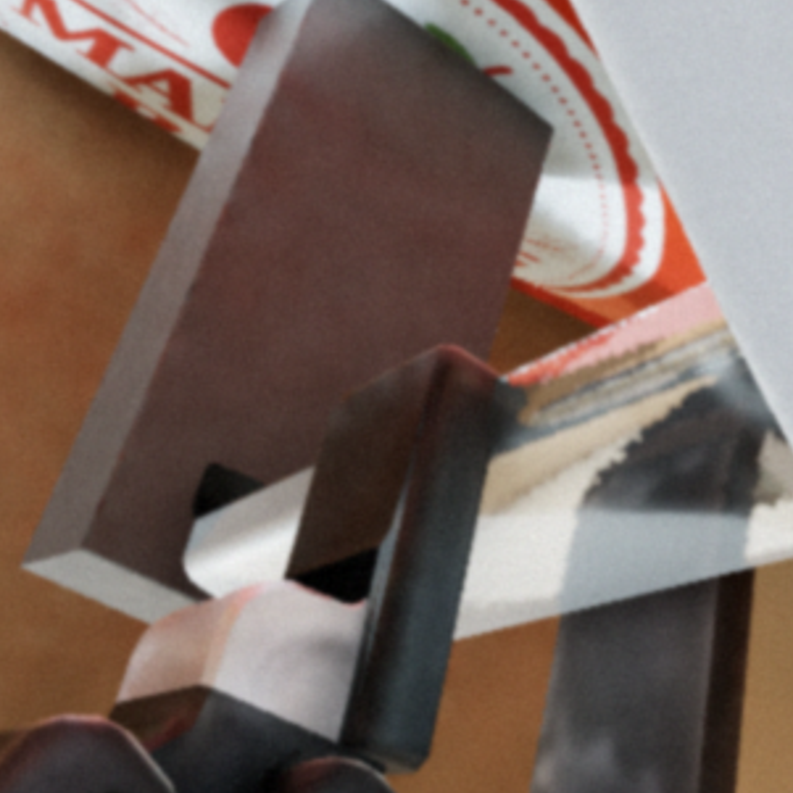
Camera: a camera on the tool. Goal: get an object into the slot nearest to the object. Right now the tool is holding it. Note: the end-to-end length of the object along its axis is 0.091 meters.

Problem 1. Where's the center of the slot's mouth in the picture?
(291, 536)
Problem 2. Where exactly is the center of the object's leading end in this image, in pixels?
(287, 593)
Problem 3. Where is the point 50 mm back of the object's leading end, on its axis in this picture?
(551, 504)
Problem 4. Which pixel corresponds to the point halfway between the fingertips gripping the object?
(540, 465)
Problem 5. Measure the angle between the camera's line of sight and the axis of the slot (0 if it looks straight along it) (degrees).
30°
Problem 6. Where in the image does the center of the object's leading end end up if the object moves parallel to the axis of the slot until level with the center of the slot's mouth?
(235, 601)
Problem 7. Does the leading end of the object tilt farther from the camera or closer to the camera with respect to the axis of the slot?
Closer
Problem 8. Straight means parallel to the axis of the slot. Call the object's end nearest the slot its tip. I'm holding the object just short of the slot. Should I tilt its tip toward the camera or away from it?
Away from the camera.
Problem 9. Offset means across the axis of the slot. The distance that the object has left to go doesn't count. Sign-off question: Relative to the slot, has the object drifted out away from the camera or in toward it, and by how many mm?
In toward the camera, 10 mm
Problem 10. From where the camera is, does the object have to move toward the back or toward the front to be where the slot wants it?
back
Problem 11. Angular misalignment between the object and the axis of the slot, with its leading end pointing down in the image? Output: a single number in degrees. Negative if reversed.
5
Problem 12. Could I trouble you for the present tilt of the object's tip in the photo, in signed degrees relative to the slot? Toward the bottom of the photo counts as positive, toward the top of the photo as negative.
+5°
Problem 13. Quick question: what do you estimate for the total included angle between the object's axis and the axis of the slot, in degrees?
7°
